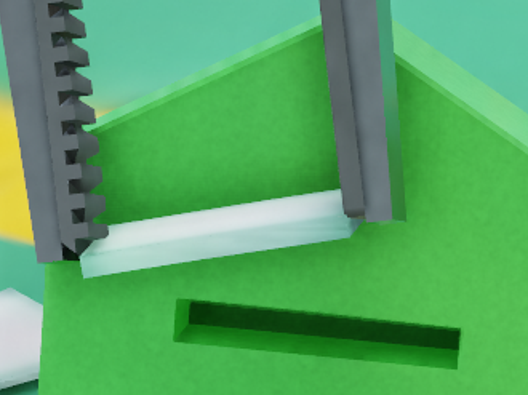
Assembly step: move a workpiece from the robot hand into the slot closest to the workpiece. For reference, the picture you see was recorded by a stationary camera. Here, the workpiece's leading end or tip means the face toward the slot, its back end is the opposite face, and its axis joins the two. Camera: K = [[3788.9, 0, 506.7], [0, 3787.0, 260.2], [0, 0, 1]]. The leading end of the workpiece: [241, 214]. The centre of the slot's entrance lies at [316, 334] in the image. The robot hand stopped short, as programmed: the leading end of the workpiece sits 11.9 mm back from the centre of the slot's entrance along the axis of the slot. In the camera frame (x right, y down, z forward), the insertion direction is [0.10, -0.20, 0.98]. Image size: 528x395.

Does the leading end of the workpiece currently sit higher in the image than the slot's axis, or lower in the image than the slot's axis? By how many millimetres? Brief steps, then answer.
Leading end at [241, 214], slot at [316, 334]
Gap along the axis ≈ 11.9 mm
Pushed straight in, it lands at [255, 199]
Its miss has a component of 133.8 px toward the top of the picture
Scale that way ≈ 6.86 px/mm
Offset = 133.8 / 6.86 = 19.5 mm
Answer: higher, 19.5 mm
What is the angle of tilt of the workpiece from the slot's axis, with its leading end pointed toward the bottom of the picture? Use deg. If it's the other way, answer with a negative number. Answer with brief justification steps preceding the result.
Leading end at [241, 214]
20 mm back along its center line: [218, 245]
If it were straight, that would be at [217, 241]
The difference has a component of 3.4 px toward the bottom of the picture
At about 7.31 px/mm, that's 3.4 / 7.31 = 0.5 mm
Its back end leans asin(0.5 / 20) = 1° that way, so its leading end points toward the top of the picture
Answer: -1
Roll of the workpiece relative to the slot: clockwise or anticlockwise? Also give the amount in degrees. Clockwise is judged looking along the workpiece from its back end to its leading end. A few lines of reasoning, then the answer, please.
Across its leading end, its midline runs from [239, 203] to [243, 225]
Matched to the slot, that would run from [242, 203] to [240, 225]
So it's rolled about 14° anticlockwise
Answer: anticlockwise, 14°
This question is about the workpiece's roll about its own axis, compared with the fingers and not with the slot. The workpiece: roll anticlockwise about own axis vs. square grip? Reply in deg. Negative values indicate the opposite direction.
2
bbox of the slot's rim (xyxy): [173, 297, 460, 371]
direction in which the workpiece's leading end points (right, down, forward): [0.08, -0.22, 0.97]
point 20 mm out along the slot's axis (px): [295, 365]
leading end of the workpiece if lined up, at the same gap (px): [304, 352]
